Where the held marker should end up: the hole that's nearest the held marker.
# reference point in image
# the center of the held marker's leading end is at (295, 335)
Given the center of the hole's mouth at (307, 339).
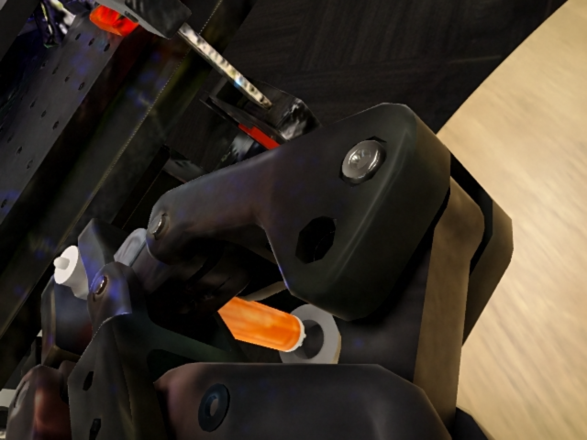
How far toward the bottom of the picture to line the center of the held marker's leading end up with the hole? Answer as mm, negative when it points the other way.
0
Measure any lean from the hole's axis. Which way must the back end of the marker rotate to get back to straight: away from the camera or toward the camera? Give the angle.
Toward the camera, 2°
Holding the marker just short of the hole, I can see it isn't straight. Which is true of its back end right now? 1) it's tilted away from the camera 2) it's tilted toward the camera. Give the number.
1
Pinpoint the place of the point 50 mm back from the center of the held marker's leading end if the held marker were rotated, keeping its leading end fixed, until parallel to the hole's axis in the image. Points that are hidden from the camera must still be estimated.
(220, 311)
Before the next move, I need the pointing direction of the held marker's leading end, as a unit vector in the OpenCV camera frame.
[0.58, 0.37, 0.73]
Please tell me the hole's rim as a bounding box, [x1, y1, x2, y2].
[290, 319, 324, 359]
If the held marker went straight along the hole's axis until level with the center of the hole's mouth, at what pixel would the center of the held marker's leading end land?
(297, 335)
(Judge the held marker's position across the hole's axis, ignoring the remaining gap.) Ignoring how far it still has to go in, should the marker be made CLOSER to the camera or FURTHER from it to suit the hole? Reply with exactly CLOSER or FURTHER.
CLOSER
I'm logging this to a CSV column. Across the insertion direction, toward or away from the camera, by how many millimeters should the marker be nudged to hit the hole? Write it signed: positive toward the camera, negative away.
5
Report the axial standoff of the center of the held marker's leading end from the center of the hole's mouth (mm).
2 mm
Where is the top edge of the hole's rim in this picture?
(312, 319)
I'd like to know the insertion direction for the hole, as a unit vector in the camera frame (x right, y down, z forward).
[0.55, 0.37, 0.75]
